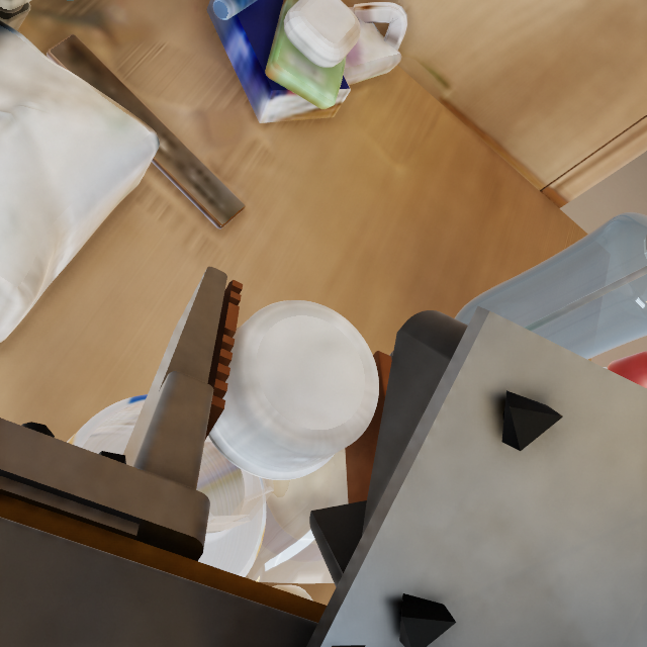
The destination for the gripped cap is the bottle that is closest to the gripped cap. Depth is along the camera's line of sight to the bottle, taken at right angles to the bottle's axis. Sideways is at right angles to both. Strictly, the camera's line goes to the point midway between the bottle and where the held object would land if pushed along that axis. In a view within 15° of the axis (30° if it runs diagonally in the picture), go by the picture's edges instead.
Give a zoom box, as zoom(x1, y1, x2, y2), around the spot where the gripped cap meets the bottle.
zoom(30, 260, 390, 620)
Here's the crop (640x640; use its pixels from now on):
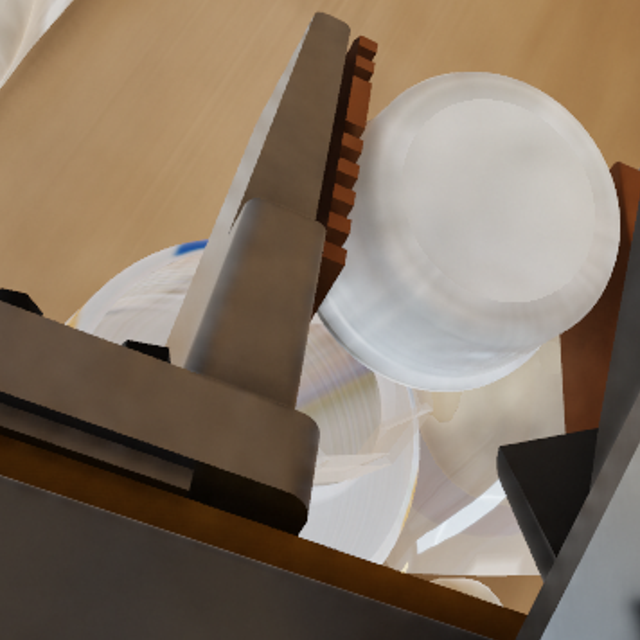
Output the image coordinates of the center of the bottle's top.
(350, 374)
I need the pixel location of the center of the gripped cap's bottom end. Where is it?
(432, 249)
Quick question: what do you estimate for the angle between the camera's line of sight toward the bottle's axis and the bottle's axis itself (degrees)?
28 degrees
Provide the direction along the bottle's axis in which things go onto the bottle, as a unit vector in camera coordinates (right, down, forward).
[-0.53, 0.37, 0.76]
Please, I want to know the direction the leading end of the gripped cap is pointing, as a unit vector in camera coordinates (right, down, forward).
[-0.45, 0.38, 0.81]
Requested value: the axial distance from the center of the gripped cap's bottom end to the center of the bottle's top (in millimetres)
37 mm
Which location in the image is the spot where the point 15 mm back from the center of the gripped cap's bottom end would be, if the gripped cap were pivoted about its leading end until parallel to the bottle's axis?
(505, 204)
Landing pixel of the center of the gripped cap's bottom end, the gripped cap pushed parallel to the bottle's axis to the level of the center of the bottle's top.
(294, 335)
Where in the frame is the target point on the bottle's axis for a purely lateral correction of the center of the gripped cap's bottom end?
(496, 298)
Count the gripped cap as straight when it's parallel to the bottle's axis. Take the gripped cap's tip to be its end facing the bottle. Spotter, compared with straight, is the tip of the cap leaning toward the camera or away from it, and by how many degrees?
Away from the camera, 5°
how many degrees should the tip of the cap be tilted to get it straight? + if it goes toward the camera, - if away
+5°
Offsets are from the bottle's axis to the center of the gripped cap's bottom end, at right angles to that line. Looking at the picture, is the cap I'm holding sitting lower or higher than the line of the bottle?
higher
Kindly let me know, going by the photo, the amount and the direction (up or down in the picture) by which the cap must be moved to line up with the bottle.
Down, 8 mm
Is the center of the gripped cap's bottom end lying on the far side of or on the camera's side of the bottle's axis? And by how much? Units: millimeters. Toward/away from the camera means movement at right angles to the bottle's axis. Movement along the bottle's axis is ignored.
camera's side, 4 mm
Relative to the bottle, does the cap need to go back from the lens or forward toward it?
Back from the lens, 4 mm.
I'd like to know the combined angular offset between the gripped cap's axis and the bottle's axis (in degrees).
5 degrees
